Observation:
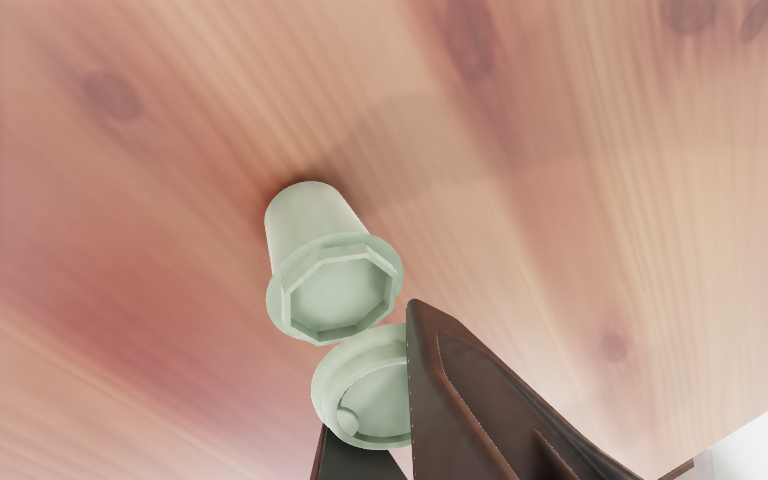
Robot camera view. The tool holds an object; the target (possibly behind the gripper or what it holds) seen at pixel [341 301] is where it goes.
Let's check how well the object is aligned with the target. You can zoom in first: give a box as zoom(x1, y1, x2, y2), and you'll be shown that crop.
zoom(190, 190, 480, 480)
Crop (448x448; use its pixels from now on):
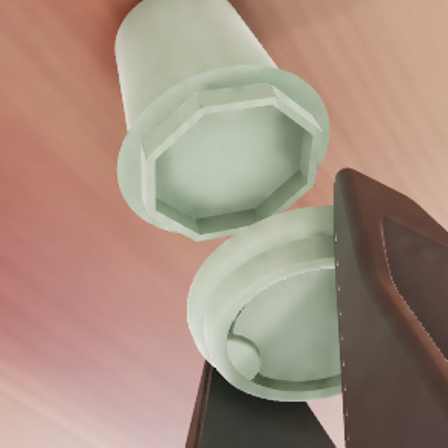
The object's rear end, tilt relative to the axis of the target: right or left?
Left
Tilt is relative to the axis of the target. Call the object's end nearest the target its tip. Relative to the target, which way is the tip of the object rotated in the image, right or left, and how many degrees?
Right, 9 degrees
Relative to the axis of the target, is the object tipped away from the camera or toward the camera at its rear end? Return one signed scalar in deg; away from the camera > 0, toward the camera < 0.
-4
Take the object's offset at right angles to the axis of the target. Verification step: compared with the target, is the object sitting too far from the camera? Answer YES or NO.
YES
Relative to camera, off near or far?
Far
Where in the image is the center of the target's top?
(234, 172)
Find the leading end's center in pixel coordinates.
(310, 295)
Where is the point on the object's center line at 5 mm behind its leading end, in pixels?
(316, 322)
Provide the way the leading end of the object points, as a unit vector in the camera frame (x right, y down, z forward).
[-0.17, -0.58, 0.80]
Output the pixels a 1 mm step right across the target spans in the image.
6.3
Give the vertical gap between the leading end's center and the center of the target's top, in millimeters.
22.1 mm
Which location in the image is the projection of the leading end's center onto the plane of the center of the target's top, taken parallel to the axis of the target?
(264, 193)
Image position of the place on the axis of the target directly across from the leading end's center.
(278, 275)
